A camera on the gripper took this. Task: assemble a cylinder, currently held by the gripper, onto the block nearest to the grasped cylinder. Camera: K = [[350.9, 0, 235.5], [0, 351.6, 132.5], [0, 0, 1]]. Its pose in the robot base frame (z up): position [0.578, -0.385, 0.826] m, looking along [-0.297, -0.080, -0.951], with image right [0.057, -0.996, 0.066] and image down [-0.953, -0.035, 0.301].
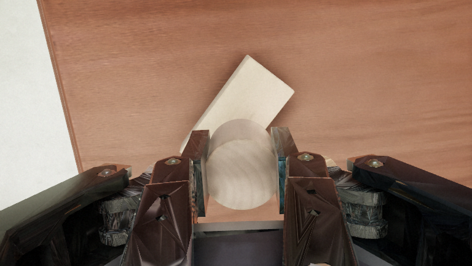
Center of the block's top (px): (236, 122)
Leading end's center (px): (240, 149)
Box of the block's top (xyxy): [178, 56, 295, 182]
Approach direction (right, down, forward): [-0.07, -0.30, 0.95]
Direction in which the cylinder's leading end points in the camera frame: [0.01, -0.29, 0.96]
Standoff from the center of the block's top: 2.21 cm
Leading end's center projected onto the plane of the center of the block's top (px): (237, 134)
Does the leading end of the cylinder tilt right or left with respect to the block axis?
Right
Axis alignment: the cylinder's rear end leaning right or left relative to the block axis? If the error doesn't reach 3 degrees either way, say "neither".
Left
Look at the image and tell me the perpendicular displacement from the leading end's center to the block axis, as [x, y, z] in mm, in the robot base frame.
[6.0, 0.8, 0.0]
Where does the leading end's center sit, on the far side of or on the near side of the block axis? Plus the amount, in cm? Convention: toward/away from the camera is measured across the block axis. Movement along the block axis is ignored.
Far side, 0.60 cm
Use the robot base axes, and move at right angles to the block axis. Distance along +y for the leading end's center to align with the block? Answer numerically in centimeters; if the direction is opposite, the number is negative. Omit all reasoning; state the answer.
0.08
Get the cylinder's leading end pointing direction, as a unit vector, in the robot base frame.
[0.00, -0.07, -1.00]
